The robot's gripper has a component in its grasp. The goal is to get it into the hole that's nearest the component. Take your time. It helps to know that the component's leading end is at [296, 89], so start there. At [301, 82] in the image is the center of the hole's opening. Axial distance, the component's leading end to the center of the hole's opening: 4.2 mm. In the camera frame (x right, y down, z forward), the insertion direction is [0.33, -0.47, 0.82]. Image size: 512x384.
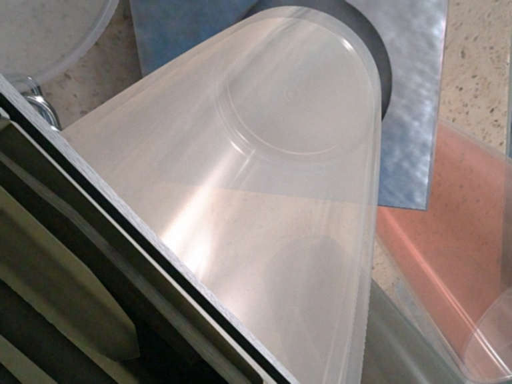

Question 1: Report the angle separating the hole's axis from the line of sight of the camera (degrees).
23°
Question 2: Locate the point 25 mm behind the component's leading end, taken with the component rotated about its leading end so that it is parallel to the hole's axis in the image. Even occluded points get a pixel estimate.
[274, 115]
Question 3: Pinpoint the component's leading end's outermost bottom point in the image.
[295, 160]
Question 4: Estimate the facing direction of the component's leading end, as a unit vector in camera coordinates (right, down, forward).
[0.31, -0.56, 0.77]
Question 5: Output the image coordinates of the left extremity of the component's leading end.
[217, 81]
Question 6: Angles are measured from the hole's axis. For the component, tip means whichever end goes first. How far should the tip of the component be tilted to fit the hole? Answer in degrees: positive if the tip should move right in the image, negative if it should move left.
+2°
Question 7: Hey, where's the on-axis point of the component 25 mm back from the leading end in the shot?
[276, 123]
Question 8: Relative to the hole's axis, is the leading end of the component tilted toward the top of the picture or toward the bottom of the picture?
up
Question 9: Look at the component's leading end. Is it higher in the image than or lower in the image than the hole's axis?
lower
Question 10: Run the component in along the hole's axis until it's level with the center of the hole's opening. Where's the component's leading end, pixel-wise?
[299, 86]
